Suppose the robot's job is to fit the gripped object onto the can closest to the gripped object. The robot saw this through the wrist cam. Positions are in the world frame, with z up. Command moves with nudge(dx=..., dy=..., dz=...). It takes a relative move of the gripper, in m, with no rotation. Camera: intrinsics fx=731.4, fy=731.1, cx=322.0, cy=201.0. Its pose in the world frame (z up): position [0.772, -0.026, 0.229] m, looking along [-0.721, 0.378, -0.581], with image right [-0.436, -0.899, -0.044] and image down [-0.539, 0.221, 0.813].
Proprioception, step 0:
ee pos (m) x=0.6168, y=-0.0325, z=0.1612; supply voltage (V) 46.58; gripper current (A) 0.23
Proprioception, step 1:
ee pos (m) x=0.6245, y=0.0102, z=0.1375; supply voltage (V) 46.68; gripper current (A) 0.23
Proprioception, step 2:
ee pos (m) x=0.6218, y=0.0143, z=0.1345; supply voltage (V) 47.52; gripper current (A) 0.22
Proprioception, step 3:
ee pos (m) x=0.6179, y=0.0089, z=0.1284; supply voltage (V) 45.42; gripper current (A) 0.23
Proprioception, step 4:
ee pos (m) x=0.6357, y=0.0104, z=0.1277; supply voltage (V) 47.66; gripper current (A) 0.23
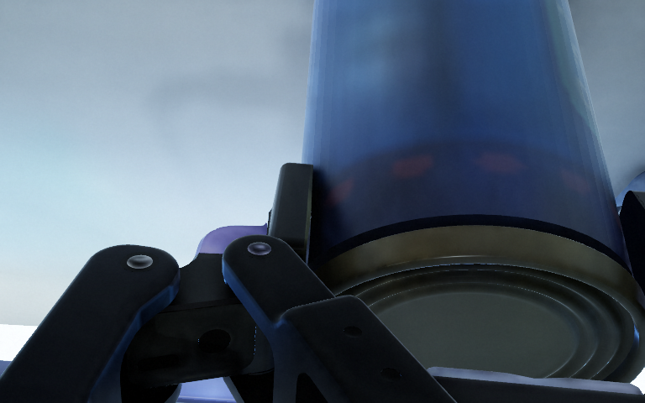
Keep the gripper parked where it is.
nudge(dx=0.0000, dy=0.0000, dz=0.0000)

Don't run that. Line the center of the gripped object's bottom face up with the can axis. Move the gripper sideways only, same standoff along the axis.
nudge(dx=0.0004, dy=0.0003, dz=0.0000)

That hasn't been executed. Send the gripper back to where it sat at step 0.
nudge(dx=-0.0189, dy=-0.0429, dz=0.0335)
